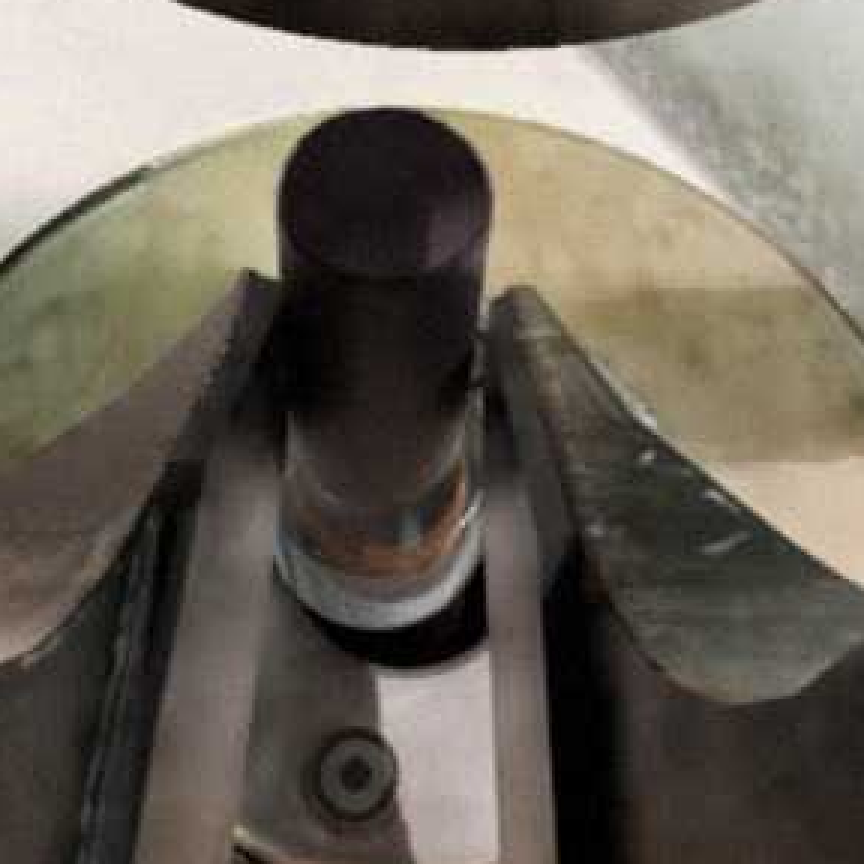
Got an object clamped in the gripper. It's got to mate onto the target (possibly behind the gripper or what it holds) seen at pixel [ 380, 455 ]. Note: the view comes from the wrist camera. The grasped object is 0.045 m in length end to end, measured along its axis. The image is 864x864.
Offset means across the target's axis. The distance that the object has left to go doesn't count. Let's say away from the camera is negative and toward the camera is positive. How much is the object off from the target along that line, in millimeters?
-2 mm

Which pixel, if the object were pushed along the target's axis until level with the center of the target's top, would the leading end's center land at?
(377, 435)

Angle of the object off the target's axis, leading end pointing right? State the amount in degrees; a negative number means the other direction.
0

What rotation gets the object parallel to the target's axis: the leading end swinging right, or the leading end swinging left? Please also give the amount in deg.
0 deg

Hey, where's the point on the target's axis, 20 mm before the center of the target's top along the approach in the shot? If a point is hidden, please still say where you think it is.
(382, 363)

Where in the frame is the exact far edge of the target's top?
(382, 350)

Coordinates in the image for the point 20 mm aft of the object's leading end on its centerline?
(380, 335)

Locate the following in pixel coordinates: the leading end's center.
(377, 426)

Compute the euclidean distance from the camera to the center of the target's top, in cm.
16.1 cm

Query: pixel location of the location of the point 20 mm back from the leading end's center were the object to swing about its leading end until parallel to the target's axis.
(379, 331)

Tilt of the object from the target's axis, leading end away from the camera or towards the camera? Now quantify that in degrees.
1 deg away
